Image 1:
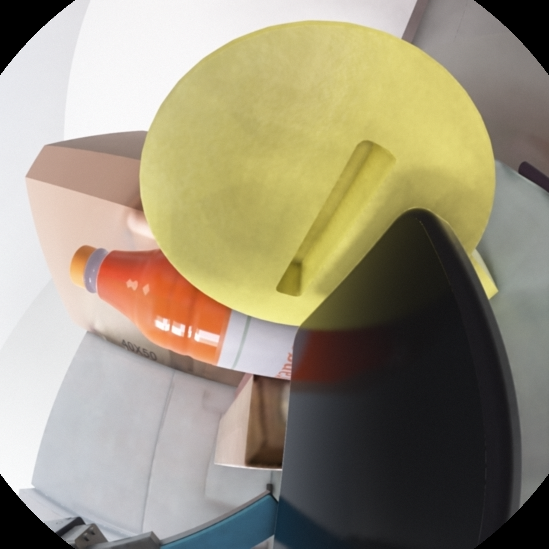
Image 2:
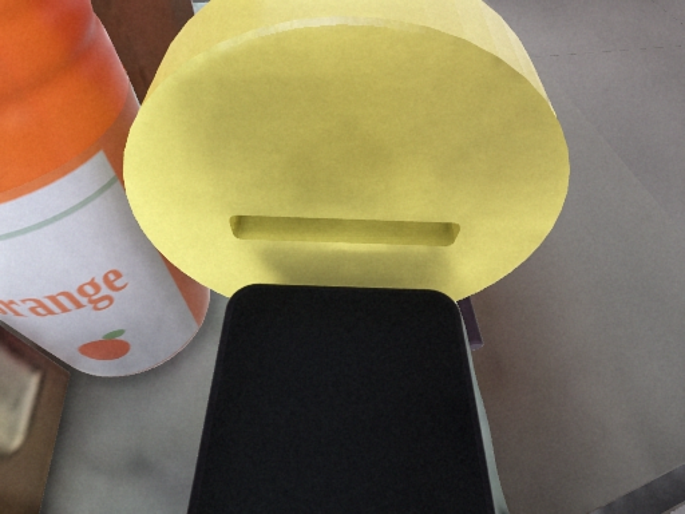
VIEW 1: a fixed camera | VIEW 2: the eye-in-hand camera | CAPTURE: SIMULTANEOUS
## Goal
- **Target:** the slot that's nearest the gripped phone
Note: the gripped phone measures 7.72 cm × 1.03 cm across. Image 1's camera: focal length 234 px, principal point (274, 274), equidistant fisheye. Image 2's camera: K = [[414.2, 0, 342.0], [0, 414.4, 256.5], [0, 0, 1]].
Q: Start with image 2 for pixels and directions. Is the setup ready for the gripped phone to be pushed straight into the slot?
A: No. Move the gripped phone 8.7 mm toward the viewer. Then push it straight in.
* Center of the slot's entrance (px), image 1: (323, 238)
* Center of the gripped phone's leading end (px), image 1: (349, 285)
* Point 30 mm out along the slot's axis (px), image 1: (327, 307)
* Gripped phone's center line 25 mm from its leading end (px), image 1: (355, 357)
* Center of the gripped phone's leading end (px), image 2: (344, 290)
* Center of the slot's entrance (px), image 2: (345, 231)
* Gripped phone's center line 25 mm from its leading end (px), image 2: (343, 360)
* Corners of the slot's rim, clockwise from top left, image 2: (227, 214), (463, 223), (452, 246), (234, 239)
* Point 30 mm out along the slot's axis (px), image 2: (344, 306)
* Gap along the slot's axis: 19.2 mm
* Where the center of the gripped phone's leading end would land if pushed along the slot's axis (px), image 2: (344, 245)
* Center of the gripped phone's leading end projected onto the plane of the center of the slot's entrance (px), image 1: (343, 245)
